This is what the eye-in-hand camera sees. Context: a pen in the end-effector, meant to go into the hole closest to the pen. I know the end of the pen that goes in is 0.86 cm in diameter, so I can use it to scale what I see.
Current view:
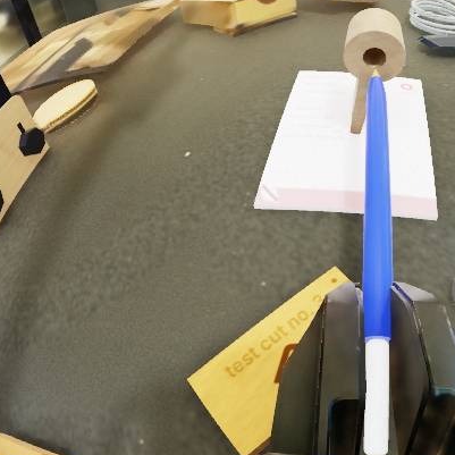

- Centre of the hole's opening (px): (374, 57)
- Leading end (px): (375, 69)
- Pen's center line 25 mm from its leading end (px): (375, 98)
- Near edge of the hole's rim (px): (374, 47)
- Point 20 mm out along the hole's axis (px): (374, 74)
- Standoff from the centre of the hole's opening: 0.0003 m
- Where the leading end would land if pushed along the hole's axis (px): (375, 69)
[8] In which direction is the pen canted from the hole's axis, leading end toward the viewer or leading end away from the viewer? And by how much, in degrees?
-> 6 degrees toward
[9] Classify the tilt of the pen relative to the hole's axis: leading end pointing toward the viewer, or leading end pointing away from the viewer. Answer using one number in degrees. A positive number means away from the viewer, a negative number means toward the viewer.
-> -6
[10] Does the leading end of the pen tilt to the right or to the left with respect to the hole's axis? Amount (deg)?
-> 1 degree left
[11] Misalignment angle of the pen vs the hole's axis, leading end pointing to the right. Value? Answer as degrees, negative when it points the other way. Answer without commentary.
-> -1
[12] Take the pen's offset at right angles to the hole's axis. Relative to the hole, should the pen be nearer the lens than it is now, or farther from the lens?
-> Nearer
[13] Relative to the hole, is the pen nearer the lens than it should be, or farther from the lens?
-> Farther
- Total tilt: 6 degrees
